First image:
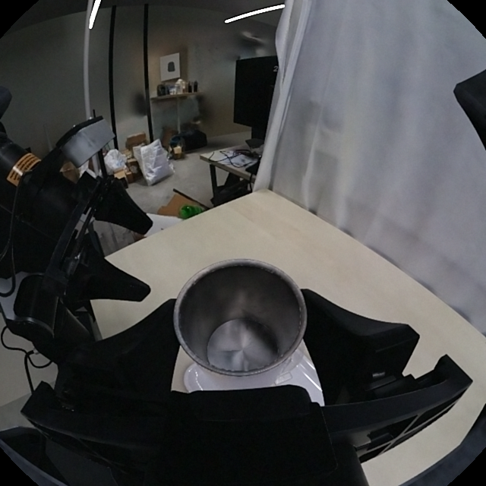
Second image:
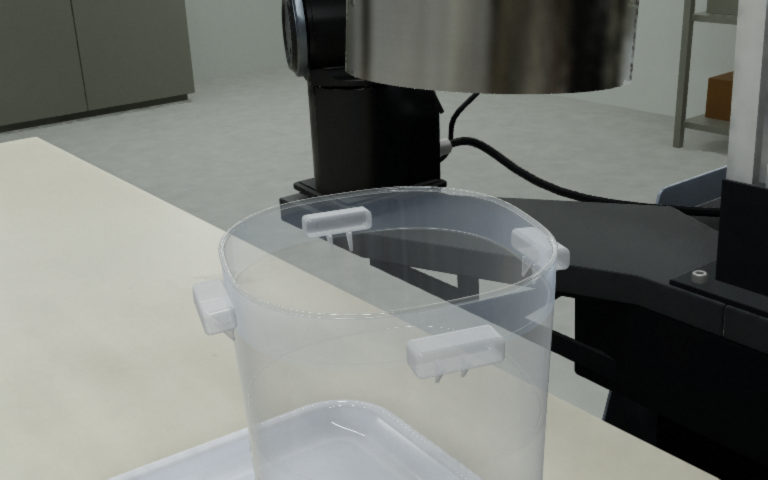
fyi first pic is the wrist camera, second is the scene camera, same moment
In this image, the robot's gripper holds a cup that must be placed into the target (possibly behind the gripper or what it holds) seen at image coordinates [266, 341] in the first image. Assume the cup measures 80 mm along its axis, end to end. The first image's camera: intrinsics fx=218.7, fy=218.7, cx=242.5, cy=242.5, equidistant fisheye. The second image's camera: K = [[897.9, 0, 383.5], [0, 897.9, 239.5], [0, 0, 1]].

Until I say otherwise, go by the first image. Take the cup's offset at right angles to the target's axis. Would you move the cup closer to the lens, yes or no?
No
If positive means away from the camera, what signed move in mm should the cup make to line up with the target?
+32 mm
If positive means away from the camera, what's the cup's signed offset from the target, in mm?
-32 mm
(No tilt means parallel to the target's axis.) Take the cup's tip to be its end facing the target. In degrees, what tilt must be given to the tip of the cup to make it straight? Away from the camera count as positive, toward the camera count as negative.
-3°
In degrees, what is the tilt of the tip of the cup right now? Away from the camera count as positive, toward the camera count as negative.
+3°
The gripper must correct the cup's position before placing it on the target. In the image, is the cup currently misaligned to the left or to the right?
To the left
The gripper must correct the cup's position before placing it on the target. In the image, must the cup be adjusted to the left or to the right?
To the right
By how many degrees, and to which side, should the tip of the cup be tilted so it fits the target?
2° to the left
